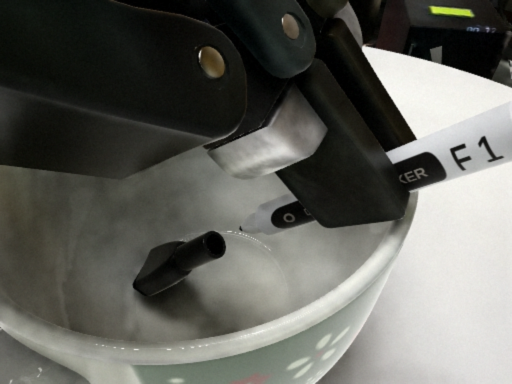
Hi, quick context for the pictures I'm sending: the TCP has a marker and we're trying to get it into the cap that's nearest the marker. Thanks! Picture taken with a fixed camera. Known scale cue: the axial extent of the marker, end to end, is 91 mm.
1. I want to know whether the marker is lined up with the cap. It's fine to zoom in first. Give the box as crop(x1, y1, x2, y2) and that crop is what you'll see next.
crop(180, 160, 320, 300)
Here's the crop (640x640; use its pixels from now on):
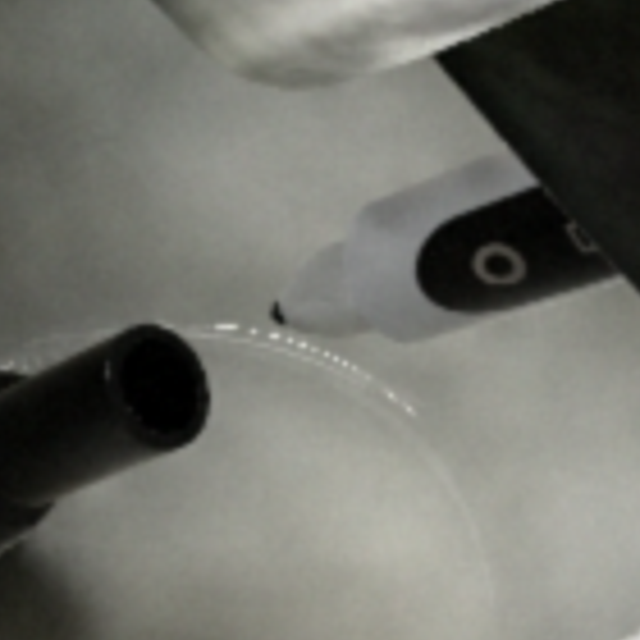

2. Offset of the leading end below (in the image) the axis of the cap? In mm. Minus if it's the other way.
-1

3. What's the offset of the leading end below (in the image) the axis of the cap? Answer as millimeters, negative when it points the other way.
-1

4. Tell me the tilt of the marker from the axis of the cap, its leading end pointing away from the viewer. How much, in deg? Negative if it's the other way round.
10

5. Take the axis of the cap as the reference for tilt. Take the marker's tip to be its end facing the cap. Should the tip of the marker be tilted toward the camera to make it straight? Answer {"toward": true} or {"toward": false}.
{"toward": true}

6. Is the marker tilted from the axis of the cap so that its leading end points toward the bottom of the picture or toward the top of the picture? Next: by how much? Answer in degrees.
up, 3°

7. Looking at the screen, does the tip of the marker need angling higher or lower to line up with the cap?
Lower

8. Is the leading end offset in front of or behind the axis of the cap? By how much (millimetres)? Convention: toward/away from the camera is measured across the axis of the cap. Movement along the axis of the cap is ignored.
behind, 2 mm

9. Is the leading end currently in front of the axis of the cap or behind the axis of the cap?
behind

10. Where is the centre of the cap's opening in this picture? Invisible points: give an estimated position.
[160, 385]

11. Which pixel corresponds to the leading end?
[271, 317]

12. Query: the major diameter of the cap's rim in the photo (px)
97 px

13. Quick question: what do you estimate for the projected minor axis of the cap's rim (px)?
73 px

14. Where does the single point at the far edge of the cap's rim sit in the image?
[192, 370]

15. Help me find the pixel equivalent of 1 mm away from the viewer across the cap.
9.8

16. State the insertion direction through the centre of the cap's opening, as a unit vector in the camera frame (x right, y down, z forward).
[-0.68, 0.36, 0.64]

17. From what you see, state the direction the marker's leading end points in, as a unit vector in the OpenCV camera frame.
[-0.58, 0.27, 0.76]

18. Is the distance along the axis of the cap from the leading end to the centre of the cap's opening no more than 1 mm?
no
